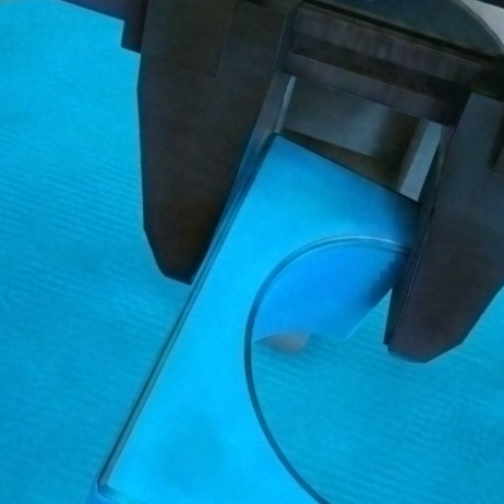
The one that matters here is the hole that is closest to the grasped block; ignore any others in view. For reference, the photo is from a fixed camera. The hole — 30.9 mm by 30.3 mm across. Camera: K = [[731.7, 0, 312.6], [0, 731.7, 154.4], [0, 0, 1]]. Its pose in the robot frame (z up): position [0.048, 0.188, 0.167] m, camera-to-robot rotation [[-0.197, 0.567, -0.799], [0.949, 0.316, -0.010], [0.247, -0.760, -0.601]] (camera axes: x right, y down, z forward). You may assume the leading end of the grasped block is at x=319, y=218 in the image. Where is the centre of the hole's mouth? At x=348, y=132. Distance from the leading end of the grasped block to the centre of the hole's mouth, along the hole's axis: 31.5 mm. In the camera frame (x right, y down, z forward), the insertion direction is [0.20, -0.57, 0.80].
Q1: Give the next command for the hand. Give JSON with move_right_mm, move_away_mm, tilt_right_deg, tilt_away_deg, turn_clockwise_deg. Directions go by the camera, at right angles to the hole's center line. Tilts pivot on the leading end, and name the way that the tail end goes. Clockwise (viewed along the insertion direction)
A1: {"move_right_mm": 0.6, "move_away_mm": 2.1, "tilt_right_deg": 3, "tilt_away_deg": -7, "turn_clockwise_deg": -9}
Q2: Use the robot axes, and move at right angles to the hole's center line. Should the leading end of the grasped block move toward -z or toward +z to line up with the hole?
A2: -z
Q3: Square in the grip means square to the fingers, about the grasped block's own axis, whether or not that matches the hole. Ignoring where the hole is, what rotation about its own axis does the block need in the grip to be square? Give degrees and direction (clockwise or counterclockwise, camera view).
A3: 11° counterclockwise
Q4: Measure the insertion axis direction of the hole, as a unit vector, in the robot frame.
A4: [-1.00, 0.00, 0.00]
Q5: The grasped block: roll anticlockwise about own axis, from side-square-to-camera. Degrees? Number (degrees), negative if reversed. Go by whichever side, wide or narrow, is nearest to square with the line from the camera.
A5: -8
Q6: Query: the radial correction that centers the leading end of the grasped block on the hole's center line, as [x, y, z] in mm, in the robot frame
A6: [0.0, 0.7, -2.0]
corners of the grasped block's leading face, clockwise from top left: x=272, y=125, x=433, y=205, x=359, y=296, x=221, y=229
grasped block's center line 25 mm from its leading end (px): x=276, y=333
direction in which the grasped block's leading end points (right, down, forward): [0.27, -0.64, 0.72]
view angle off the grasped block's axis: 48°
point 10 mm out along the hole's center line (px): x=340, y=159
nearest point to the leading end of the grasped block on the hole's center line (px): x=320, y=227
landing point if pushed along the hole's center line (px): x=347, y=123
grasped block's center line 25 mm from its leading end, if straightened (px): x=288, y=324
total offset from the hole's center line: 2.1 mm
